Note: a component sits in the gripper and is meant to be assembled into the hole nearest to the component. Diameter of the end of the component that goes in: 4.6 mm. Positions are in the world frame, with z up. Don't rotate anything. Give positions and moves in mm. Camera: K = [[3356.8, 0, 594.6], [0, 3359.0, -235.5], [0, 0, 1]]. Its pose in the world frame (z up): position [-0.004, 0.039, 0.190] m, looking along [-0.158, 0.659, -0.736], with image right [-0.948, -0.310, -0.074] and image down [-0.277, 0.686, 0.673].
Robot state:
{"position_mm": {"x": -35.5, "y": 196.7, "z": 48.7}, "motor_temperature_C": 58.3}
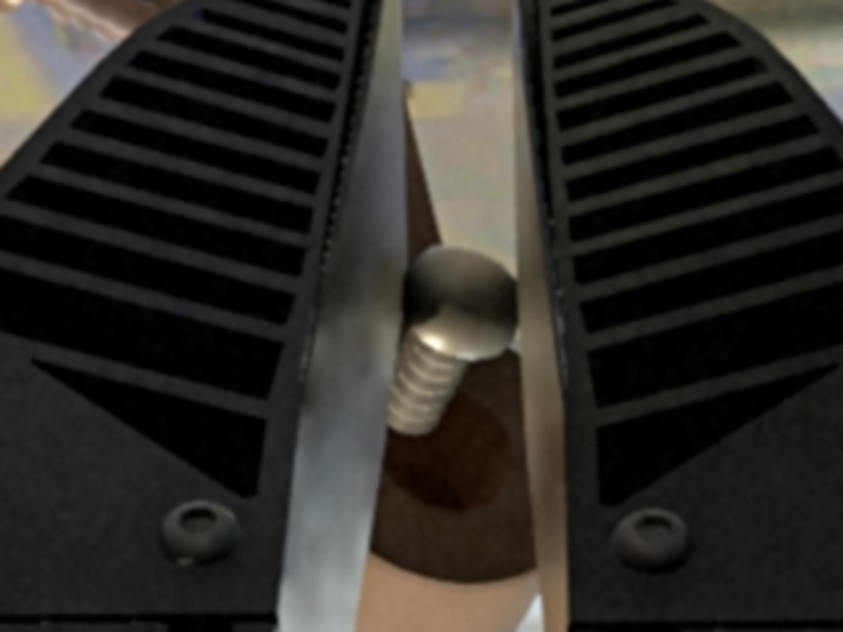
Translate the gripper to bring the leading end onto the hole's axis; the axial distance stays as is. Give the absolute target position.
{"x": -39.3, "y": 196.8, "z": 48.0}
